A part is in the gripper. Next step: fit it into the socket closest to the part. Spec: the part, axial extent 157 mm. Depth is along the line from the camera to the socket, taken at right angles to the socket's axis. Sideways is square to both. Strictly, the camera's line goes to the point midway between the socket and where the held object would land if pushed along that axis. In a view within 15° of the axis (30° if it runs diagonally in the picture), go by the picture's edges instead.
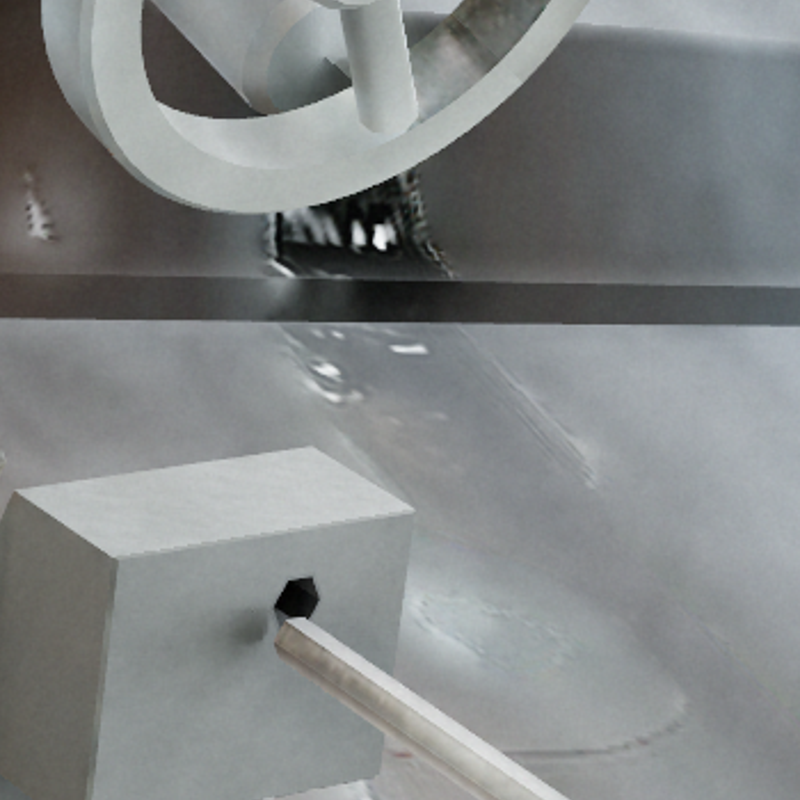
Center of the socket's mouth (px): (296, 603)
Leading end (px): (290, 637)
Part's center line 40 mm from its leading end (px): (493, 778)
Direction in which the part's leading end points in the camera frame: [-0.58, -0.36, 0.73]
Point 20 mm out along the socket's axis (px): (392, 667)

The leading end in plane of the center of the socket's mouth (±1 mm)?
No
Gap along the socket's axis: 4.9 mm
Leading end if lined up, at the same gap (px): (319, 619)
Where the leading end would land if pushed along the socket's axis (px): (267, 622)
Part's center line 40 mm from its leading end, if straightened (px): (489, 771)

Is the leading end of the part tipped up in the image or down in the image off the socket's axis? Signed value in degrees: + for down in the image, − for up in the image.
-1

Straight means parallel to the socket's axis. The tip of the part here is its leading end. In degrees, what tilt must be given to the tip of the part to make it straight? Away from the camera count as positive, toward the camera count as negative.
+2°

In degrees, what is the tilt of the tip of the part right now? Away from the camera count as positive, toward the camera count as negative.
-2°

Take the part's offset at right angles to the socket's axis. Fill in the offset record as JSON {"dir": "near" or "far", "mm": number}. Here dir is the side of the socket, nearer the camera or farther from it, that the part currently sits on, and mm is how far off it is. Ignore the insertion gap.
{"dir": "near", "mm": 2.3}

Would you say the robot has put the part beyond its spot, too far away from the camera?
No
